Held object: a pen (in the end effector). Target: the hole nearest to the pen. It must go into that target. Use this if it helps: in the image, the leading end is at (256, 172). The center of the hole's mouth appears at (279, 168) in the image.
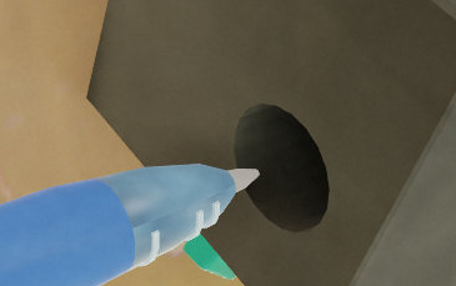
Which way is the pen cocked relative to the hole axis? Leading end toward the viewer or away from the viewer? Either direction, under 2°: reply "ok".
ok
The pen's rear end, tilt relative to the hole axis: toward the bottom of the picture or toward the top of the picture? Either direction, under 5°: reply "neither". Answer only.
neither
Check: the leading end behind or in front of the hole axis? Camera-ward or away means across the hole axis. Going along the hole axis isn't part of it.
In front
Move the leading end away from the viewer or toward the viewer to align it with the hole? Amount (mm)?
Away, 8.0 mm
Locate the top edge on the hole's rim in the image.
(252, 105)
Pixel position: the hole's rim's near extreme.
(321, 153)
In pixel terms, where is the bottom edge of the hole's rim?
(305, 232)
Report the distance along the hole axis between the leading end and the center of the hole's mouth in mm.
8.5 mm
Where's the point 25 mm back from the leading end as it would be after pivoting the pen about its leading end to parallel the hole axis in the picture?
(58, 243)
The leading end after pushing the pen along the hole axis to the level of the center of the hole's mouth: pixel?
(319, 150)
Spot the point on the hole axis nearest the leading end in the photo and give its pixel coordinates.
(219, 190)
